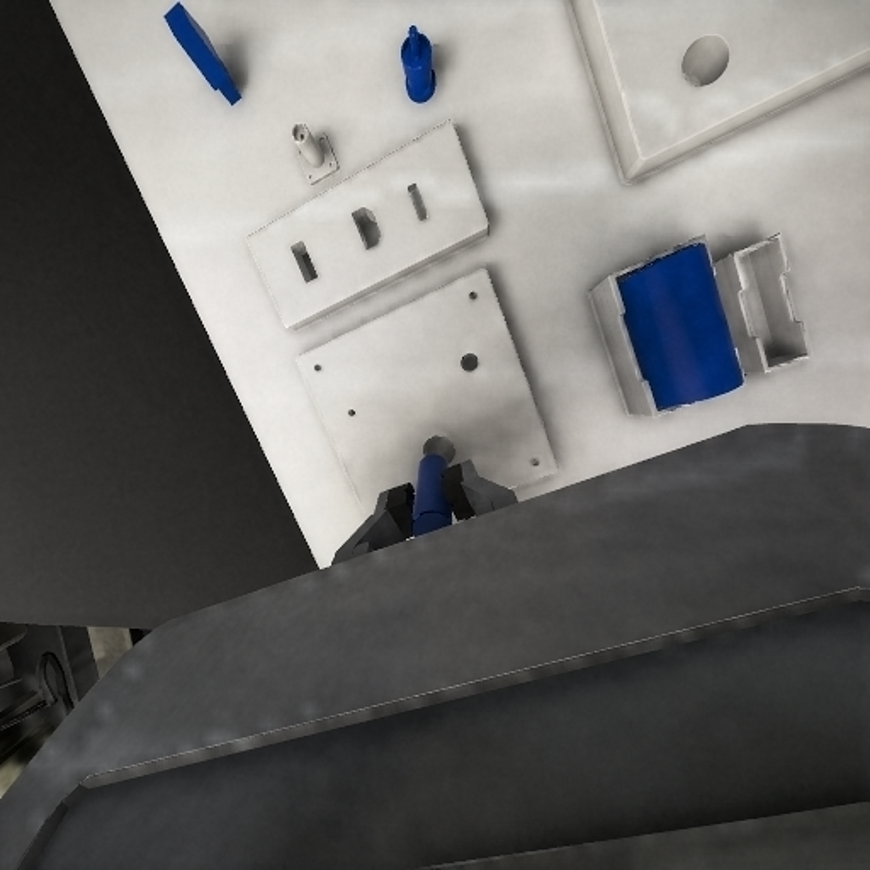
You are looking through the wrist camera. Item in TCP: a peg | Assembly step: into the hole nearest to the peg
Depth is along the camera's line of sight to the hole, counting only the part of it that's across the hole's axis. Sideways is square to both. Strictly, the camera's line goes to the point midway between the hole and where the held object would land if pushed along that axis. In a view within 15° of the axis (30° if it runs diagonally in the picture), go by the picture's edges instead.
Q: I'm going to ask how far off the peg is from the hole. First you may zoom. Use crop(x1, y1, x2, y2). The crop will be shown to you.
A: crop(340, 380, 510, 550)
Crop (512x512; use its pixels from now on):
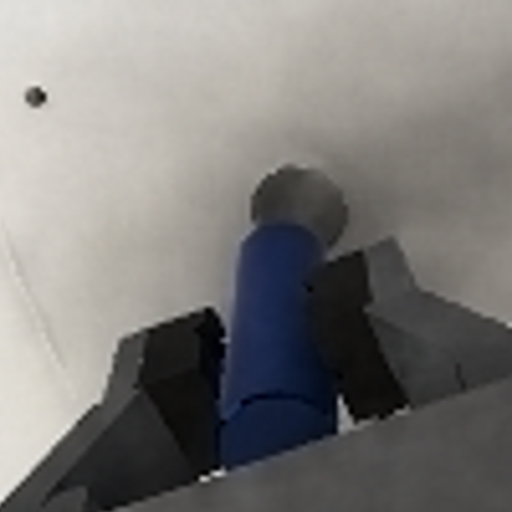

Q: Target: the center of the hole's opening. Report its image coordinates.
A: (298, 213)

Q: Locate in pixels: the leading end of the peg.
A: (282, 261)

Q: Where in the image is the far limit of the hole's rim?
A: (279, 255)

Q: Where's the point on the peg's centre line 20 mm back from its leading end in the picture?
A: (280, 321)

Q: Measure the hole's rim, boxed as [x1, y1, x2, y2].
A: [252, 166, 345, 259]

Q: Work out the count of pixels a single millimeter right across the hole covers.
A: 5.5

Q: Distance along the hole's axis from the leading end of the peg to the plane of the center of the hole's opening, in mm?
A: Hard to tell from nearly end-on: roughly 0 to 11 mm. A side view would help.

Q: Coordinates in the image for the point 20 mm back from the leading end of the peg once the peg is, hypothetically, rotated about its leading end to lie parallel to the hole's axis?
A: (266, 295)

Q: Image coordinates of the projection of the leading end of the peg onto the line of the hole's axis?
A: (296, 216)

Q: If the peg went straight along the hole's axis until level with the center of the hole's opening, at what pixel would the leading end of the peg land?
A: (283, 257)

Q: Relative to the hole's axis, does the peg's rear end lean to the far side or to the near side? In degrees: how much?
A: 9° to the far side

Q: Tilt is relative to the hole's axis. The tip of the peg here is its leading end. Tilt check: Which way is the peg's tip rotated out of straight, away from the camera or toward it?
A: The tip is rotated 9° toward the camera.

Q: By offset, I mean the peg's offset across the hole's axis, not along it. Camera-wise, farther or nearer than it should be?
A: Farther

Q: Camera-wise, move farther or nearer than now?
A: Nearer

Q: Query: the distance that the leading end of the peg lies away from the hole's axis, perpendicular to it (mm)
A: 8.7
